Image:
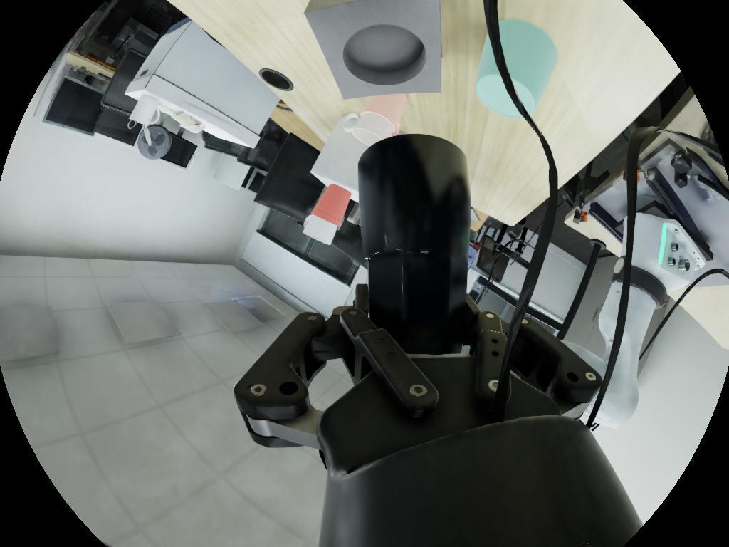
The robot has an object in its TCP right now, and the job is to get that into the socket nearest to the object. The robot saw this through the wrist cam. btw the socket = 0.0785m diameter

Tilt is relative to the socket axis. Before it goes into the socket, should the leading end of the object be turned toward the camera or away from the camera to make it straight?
toward
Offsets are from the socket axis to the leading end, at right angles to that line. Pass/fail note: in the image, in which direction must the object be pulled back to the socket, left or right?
Left
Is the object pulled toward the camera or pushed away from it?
pushed
